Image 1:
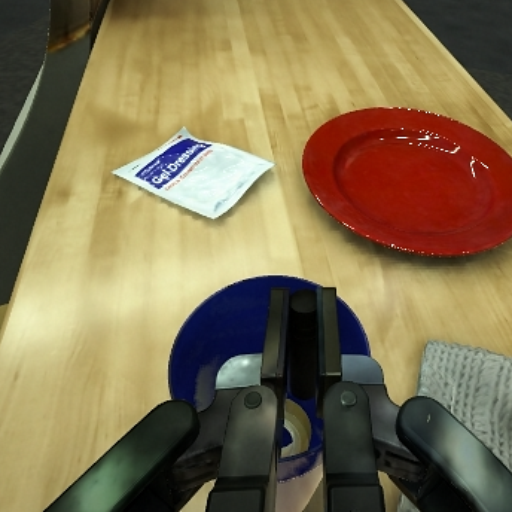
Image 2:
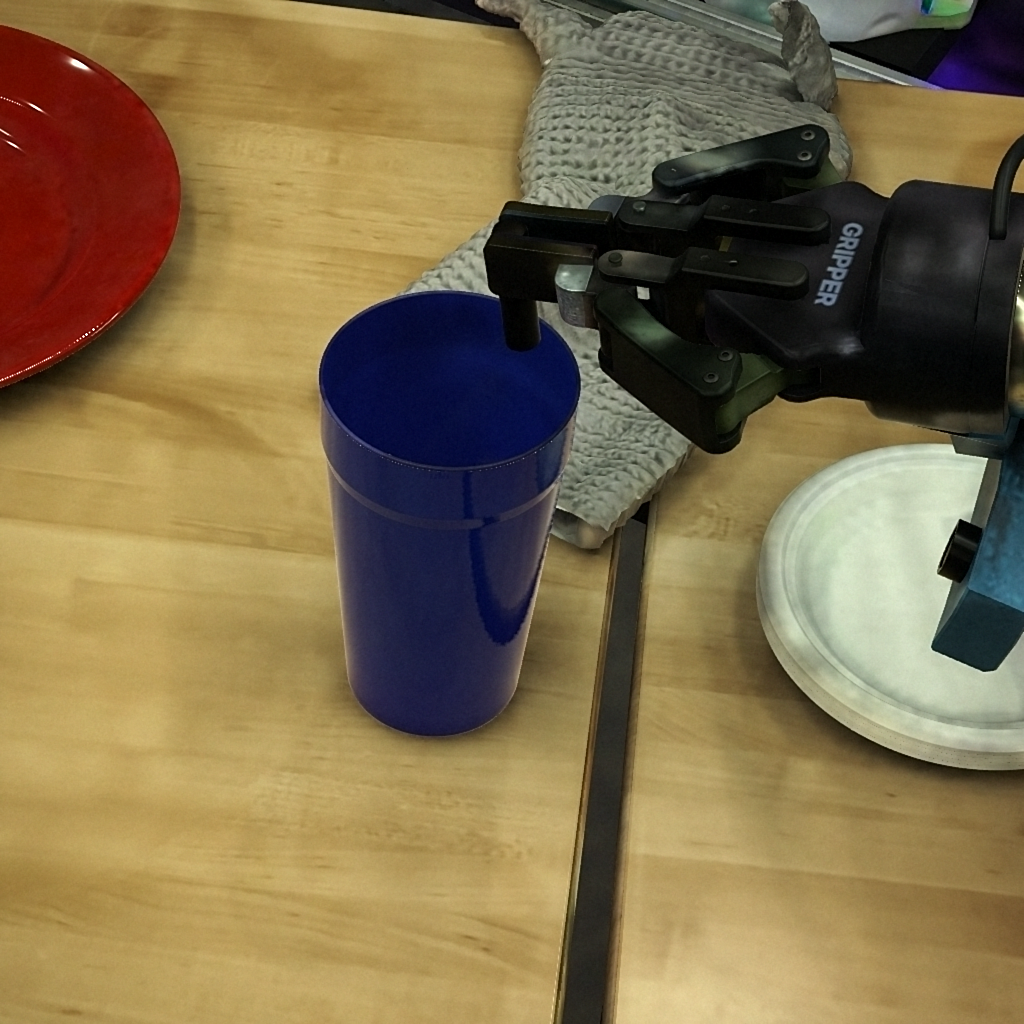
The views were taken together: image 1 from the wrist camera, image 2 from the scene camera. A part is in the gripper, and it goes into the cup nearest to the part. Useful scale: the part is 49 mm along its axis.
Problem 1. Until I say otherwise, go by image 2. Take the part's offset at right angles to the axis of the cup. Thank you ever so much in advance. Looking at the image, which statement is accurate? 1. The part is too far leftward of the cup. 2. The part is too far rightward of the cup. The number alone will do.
2

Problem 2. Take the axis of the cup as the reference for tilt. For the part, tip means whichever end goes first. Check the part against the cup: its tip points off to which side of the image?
Right

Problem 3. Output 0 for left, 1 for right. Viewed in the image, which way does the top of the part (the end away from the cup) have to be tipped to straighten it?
1

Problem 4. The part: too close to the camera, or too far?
Too far

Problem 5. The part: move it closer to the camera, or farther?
Closer

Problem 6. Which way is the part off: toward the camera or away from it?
Away from the camera, 7.2 mm.
